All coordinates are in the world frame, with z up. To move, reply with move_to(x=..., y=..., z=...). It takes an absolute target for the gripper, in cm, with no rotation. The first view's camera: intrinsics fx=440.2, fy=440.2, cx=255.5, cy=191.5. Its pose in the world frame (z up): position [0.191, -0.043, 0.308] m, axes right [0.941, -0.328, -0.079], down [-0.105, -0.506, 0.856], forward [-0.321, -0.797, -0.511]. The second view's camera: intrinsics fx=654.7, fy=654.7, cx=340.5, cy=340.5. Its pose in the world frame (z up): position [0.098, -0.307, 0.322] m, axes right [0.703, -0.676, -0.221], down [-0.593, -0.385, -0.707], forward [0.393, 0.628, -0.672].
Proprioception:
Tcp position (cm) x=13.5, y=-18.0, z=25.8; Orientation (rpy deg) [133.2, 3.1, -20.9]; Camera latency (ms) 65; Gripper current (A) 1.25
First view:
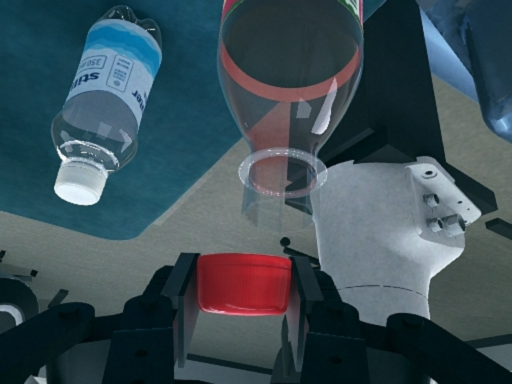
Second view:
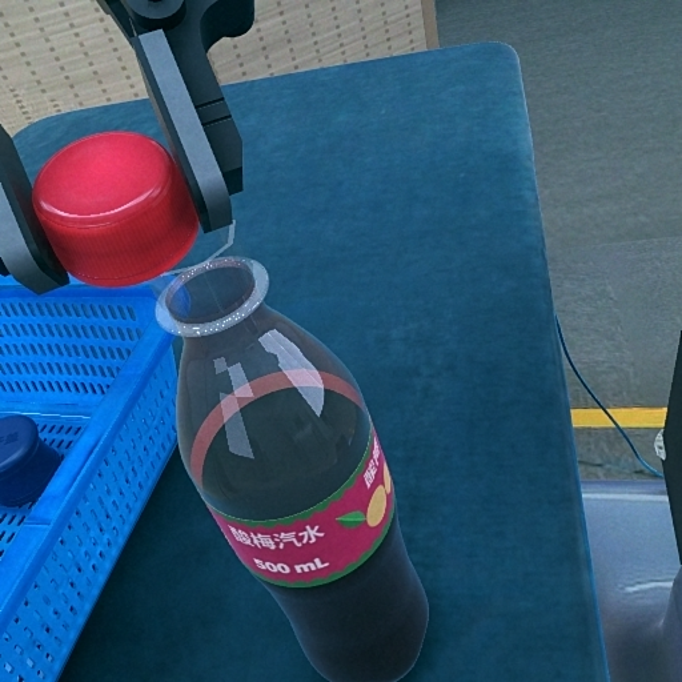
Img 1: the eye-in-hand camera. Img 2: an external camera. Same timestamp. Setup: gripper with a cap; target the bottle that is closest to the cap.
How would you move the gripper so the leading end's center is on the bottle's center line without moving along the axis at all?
move_to(x=14.8, y=-17.6, z=25.8)

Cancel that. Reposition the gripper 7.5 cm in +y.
move_to(x=13.5, y=-10.5, z=25.8)
